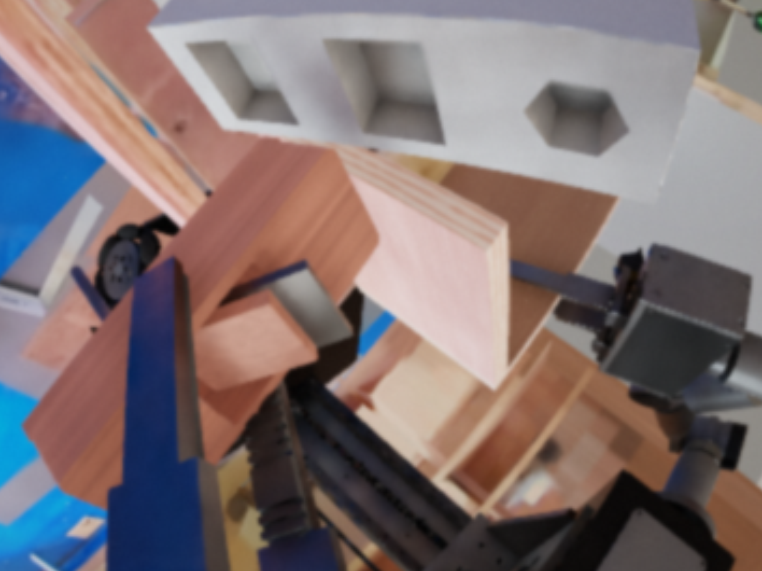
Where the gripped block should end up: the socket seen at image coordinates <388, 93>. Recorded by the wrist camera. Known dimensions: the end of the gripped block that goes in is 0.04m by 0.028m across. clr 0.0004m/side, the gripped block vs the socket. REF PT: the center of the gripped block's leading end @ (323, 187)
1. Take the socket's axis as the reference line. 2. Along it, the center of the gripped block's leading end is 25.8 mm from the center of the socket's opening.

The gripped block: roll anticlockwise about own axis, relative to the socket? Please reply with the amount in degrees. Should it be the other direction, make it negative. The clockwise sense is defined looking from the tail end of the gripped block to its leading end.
+10
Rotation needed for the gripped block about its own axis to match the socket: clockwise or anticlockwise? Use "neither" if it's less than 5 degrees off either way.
Clockwise
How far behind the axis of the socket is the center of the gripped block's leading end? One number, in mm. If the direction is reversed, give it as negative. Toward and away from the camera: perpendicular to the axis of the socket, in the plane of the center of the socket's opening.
+22
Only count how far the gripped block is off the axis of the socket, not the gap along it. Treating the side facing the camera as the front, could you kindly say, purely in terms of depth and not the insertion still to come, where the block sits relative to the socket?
Behind it
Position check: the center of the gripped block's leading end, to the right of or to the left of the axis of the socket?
Left
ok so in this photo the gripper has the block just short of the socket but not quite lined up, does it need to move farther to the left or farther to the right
farther to the right
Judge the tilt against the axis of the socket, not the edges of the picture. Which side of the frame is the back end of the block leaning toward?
Left
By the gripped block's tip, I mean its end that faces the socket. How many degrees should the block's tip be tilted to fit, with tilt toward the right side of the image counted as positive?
-10°
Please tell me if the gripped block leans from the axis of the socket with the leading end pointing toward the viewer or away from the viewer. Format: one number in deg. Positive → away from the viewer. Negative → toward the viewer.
+1
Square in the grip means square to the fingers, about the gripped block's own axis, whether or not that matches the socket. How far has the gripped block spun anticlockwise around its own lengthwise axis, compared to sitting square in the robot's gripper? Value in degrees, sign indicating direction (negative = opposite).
-2
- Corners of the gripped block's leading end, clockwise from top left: (262, 134), (332, 143), (381, 239), (316, 221)
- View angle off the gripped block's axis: 64 degrees
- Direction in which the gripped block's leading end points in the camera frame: [0.60, -0.75, 0.27]
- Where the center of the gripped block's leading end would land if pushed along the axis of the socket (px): (354, 123)
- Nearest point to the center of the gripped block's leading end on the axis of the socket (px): (356, 163)
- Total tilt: 11 degrees
